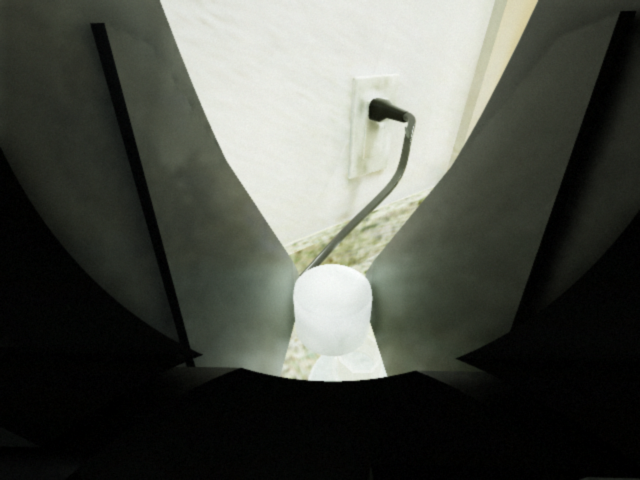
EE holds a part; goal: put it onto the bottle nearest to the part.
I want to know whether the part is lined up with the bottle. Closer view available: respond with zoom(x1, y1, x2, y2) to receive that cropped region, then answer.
zoom(180, 220, 430, 470)
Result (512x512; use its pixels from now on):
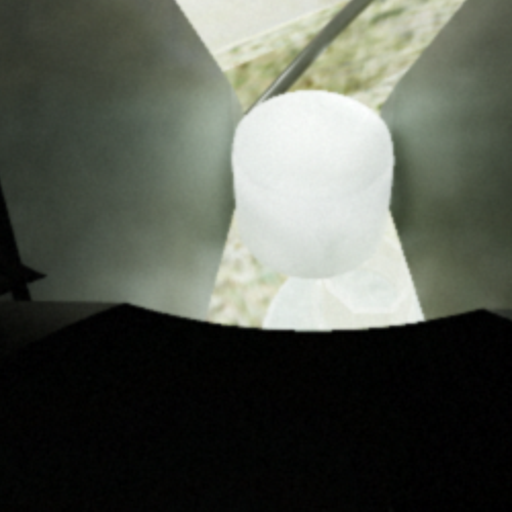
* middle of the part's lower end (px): (311, 211)
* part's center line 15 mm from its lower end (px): (312, 154)
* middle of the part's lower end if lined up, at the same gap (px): (380, 169)
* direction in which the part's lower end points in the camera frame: [0.01, 0.85, 0.53]
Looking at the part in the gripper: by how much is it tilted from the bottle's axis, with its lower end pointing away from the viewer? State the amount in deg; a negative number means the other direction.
-4
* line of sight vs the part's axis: 40 deg
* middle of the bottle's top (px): (367, 268)
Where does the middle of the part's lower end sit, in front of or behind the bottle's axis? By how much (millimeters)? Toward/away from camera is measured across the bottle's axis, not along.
in front, 12.2 mm
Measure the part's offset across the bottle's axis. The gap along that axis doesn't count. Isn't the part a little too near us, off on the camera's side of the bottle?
Yes
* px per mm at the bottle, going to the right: 4.1
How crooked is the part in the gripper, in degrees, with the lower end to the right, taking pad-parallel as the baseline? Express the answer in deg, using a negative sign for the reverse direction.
0
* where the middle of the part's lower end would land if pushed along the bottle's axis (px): (309, 309)
